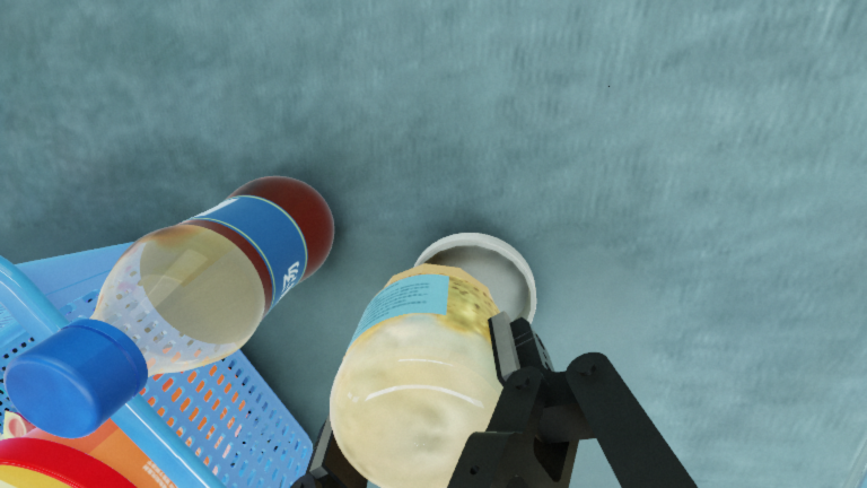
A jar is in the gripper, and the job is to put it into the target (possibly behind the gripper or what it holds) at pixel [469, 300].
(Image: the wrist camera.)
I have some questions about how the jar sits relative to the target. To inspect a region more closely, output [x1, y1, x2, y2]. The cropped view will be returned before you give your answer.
[240, 88, 640, 488]
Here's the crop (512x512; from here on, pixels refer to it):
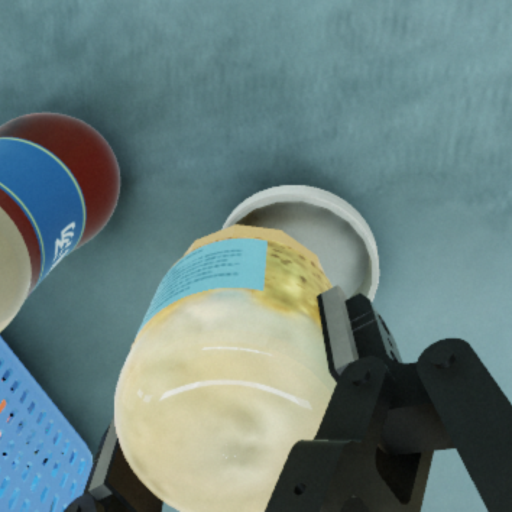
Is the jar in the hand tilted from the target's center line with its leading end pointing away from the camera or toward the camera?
Away
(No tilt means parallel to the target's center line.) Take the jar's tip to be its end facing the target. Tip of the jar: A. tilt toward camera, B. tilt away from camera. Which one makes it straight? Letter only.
A
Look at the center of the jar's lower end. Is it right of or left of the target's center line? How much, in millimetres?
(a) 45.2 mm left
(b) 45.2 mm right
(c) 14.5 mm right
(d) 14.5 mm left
d
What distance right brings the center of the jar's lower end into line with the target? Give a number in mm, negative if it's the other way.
14.5
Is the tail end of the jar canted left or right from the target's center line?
Right
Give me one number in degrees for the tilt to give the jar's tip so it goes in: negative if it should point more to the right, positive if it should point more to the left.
-5°
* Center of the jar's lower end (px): (249, 301)
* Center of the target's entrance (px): (293, 272)
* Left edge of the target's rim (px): (218, 254)
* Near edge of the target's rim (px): (310, 202)
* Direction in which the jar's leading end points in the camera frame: [0.06, -0.32, 0.95]
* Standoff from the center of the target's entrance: 26.8 mm
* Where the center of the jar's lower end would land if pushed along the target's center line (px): (258, 267)
